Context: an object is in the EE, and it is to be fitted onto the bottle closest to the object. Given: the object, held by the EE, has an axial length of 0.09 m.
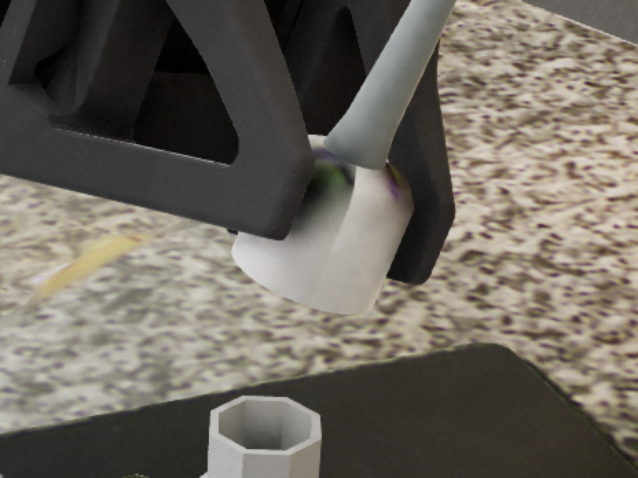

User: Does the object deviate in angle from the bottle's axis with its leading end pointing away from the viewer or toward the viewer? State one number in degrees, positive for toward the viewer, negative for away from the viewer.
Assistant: 8
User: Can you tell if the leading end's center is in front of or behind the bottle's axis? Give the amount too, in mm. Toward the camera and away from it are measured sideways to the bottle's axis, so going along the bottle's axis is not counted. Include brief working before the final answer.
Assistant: Leading end at (302, 277), bottle at (265, 424)
Gap along the axis ≈ 27.5 mm
Pushed straight on, it lands at (293, 418)
Its miss has a component of 7.2 px away from the viewer
Scale that way ≈ 3.11 px/mm
Offset = 7.2 / 3.11 = 2.3 mm
Answer: behind, 2.3 mm
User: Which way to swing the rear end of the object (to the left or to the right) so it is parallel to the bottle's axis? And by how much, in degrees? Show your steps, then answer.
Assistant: Leading end at (302, 277)
30 mm back along its center line: (368, 113)
If it were straight, that would be at (314, 111)
The difference has a component of 55.2 px to the right
At about 6.27 px/mm, that's 55.2 / 6.27 = 8.8 mm
Its rear end leans asin(8.8 / 30) = 17° that way, so its leading end points to the left
Answer: left, 17°
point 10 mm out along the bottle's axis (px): (268, 373)
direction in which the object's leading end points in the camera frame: [-0.35, 0.87, 0.35]
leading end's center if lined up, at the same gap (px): (274, 282)
